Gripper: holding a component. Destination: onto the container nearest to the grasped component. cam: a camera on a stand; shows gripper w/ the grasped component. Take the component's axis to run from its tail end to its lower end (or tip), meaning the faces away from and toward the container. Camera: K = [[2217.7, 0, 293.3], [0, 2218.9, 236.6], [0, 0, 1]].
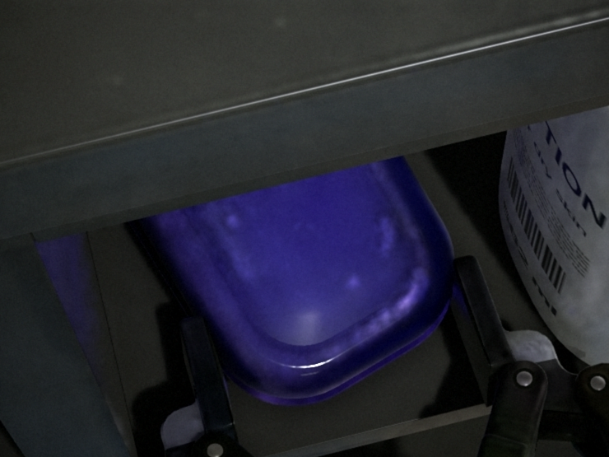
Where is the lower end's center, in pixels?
[273, 192]

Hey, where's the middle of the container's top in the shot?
[272, 208]

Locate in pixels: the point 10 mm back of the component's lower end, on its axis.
[277, 189]

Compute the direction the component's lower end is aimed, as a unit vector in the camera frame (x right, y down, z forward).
[-0.11, 0.06, 0.99]

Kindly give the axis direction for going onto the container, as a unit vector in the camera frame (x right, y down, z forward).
[0.02, 0.29, 0.96]

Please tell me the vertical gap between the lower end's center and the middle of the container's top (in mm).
15

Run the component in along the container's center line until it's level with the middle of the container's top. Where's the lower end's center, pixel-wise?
[275, 209]

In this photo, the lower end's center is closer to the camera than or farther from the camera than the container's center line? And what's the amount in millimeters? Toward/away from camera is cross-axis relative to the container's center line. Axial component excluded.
0 mm

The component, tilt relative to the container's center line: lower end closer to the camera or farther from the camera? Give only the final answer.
Farther

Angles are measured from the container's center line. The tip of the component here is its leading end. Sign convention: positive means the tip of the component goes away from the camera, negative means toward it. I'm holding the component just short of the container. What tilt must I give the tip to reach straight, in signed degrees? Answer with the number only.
-14.2
